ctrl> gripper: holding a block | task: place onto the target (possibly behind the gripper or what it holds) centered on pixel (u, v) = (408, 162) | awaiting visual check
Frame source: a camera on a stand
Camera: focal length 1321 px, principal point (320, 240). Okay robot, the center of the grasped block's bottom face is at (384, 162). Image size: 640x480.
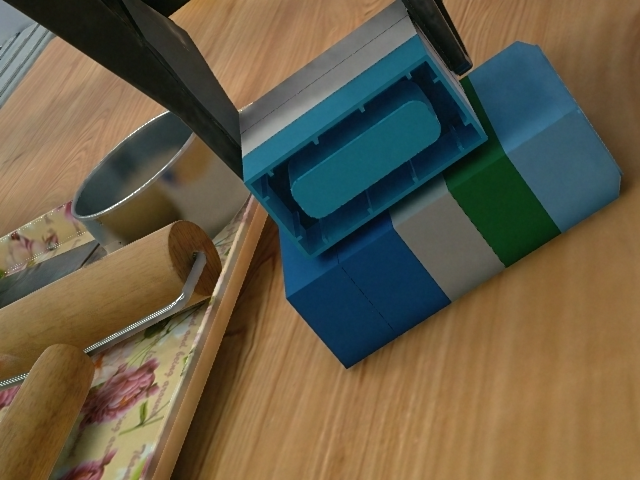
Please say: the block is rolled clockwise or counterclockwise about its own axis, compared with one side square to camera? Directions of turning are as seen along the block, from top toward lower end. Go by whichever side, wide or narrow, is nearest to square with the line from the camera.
clockwise

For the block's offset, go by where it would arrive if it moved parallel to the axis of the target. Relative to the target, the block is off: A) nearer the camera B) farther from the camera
B

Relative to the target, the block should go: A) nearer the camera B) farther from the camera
A

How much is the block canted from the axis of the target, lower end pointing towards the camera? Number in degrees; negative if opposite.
1
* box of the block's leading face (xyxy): [295, 71, 489, 262]
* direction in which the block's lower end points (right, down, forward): [0.58, 0.71, 0.40]
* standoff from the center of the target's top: 2.7 mm
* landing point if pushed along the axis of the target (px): (389, 168)
